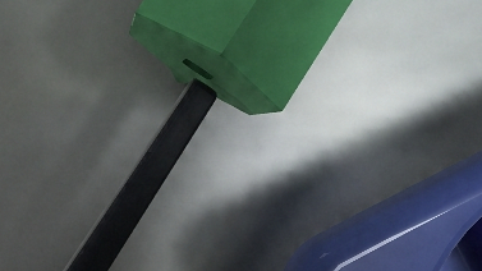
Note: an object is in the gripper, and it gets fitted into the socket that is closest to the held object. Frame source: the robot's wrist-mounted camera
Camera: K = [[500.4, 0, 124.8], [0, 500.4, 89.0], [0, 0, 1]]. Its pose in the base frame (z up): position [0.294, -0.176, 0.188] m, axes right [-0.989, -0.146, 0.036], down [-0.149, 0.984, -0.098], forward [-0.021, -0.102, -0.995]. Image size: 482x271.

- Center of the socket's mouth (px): [197, 69]
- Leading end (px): [206, 84]
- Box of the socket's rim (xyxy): [182, 58, 213, 79]
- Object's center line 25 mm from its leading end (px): [160, 153]
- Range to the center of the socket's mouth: 15.2 cm
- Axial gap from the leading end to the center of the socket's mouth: 0.0022 m
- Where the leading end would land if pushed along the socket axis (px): [210, 78]
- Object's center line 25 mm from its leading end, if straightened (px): [160, 153]
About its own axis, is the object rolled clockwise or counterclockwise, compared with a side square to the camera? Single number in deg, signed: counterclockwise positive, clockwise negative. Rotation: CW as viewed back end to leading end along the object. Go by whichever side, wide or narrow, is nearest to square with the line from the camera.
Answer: -13.1
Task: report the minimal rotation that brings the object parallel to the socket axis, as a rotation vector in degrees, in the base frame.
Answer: [2, -1, 0]
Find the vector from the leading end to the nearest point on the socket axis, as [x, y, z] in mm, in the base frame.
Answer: [4.3, -2.0, 1.2]
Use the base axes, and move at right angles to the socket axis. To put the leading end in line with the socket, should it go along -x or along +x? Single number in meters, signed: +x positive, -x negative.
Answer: +0.0043
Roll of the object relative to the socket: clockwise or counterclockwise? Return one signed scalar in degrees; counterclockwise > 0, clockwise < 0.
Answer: -5.8
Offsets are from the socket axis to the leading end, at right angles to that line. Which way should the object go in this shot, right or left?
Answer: It should go left.
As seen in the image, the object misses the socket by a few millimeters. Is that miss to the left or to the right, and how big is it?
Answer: To the right, 4.6 mm
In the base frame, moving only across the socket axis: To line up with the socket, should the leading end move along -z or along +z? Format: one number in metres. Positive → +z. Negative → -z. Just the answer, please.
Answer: +0.0012
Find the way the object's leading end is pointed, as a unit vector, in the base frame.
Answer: [-0.43, -0.90, 0.04]
